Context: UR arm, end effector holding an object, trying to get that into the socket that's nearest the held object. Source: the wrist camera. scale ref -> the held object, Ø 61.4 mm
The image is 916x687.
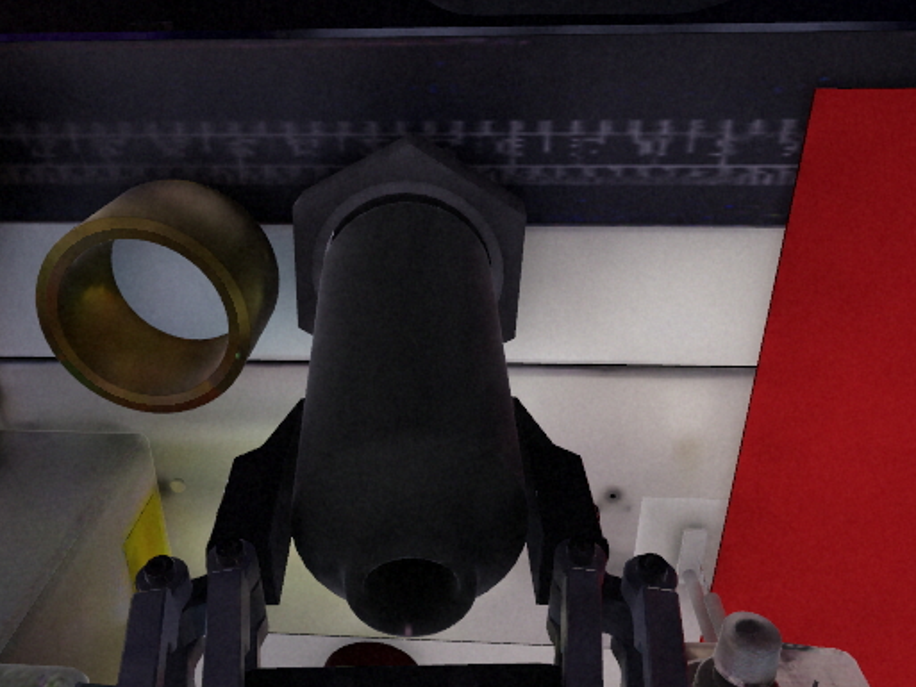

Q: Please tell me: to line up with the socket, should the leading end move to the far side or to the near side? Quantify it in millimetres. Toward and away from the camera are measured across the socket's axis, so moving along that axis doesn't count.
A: Near side, 0.4 mm
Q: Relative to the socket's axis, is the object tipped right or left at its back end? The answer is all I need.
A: Right
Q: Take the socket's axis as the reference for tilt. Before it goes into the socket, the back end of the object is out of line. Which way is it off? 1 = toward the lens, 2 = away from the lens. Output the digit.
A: 2
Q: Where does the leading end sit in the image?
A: (406, 280)
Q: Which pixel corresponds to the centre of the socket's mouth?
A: (406, 275)
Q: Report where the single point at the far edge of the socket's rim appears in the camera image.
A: (392, 348)
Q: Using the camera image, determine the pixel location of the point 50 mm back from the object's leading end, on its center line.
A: (407, 351)
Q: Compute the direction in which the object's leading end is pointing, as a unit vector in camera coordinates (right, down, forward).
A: [-0.01, -0.50, 0.87]
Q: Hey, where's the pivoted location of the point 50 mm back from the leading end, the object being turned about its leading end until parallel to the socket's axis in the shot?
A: (394, 342)
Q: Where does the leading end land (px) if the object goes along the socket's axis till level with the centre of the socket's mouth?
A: (407, 276)
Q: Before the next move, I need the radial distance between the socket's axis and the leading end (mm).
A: 0.5 mm
